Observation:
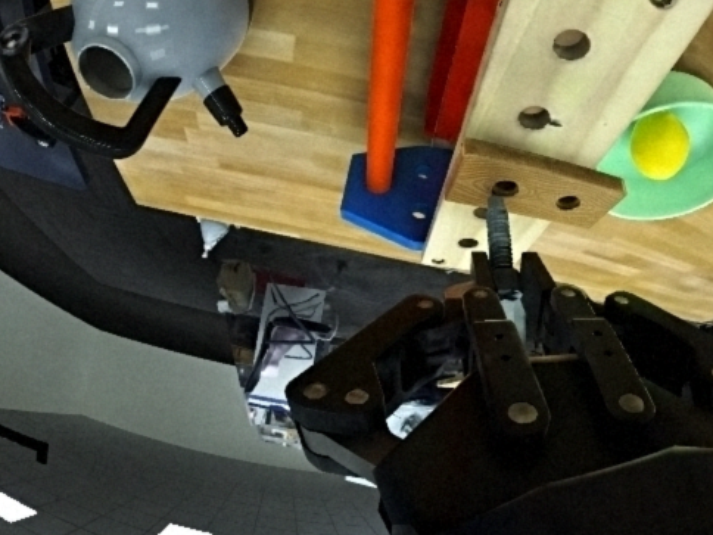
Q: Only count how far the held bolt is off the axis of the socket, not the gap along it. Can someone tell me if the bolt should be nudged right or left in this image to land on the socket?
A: It should be nudged right.
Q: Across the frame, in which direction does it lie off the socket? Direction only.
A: left
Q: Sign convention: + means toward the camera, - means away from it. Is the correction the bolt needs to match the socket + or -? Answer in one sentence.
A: The correction is +.
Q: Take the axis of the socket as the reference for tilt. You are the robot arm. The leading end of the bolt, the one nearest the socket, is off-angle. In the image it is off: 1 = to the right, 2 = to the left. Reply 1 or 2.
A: 2
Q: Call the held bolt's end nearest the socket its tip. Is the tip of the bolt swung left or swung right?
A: It's swung left.
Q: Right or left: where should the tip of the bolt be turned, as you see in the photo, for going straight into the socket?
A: right
